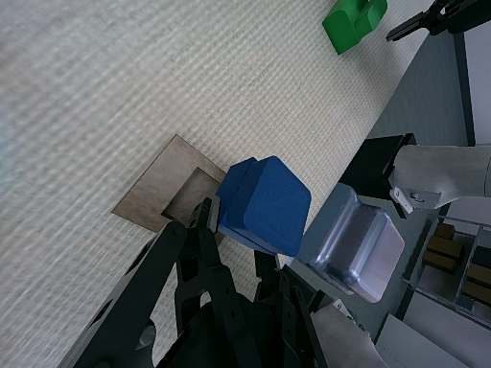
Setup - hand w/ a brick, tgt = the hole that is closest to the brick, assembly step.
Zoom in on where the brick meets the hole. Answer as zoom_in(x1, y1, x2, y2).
zoom_in(100, 80, 320, 300)
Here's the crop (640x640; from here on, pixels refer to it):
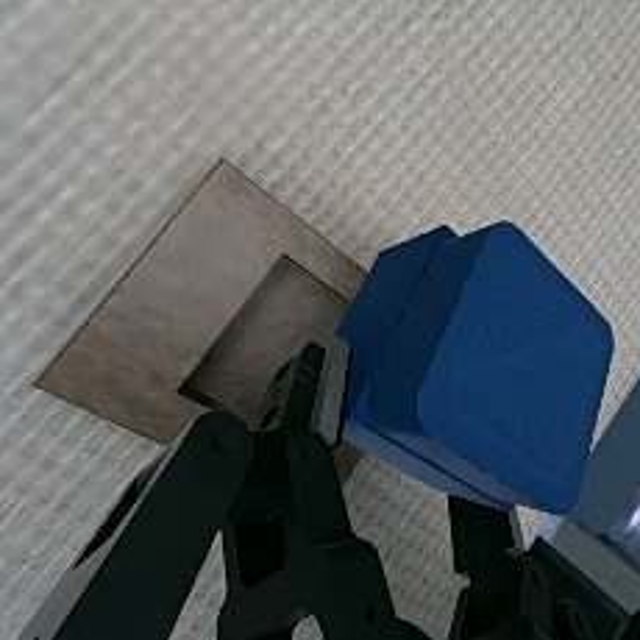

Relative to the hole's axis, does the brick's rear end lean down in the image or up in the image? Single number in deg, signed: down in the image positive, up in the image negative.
-14

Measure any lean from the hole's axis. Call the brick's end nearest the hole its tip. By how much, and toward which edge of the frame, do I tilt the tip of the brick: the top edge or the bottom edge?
14° toward the top edge

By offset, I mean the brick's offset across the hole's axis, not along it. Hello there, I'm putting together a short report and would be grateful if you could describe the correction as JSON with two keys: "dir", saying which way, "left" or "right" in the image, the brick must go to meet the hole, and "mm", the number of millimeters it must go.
{"dir": "left", "mm": 31}

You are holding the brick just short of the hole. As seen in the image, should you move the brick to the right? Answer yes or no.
No

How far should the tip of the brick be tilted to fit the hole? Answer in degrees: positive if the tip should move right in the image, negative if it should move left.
+11°
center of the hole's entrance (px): [300, 363]
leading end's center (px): [407, 370]
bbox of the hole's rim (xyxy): [175, 251, 402, 465]
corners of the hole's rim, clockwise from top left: [282, 251], [402, 340], [317, 465], [175, 392]
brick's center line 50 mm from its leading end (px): [512, 367]
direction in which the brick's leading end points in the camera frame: [-0.60, 0.13, 0.79]
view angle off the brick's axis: 35°

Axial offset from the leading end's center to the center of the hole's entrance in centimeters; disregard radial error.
Unclear from this far: probably 2.5 to 4.5 cm. A closer look would help.
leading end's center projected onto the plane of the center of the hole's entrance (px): [373, 349]
